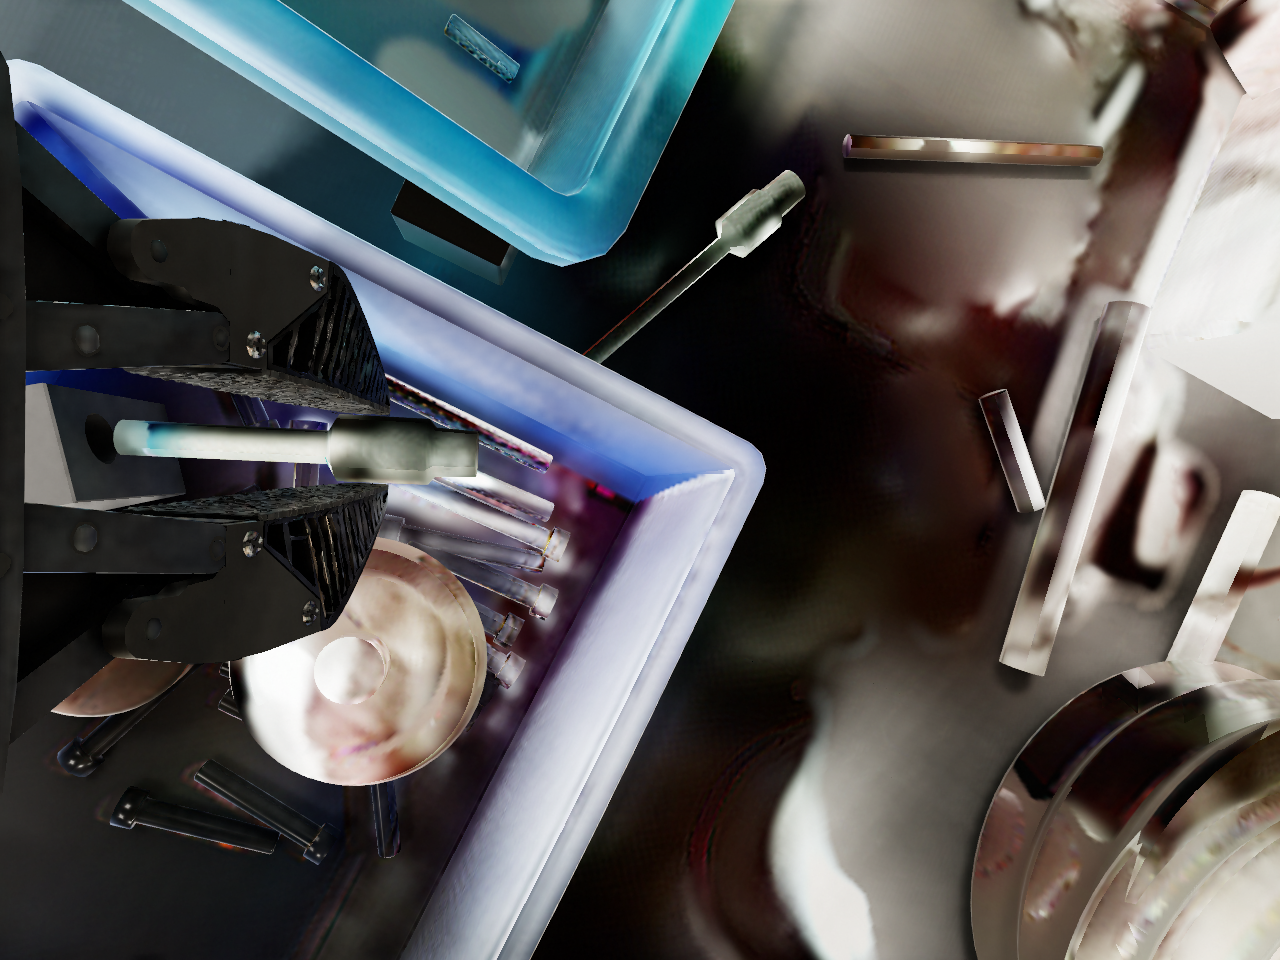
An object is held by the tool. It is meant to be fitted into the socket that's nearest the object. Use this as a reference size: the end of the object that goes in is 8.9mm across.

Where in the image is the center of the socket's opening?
[101, 438]

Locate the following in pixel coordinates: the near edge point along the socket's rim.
[86, 441]

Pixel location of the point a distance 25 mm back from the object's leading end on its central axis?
[229, 442]

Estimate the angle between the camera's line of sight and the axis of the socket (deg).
64 degrees

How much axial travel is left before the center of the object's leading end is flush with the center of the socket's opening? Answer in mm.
6.0 mm

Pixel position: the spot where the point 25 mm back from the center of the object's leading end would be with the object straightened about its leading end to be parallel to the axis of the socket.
[226, 417]

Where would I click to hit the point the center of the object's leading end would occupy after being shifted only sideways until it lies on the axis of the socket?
[126, 433]

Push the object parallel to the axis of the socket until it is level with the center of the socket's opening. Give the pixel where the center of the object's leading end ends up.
[97, 442]

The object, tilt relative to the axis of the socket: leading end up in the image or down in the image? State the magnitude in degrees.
Up, 15 degrees

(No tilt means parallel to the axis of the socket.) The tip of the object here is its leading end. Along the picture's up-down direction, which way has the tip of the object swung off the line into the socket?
Upward

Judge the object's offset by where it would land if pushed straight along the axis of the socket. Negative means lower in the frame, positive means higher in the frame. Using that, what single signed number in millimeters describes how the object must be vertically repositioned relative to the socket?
+0.7 mm

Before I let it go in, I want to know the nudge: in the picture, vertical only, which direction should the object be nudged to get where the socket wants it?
Up

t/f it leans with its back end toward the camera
true

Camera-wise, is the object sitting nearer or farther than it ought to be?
nearer

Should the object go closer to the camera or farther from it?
Farther
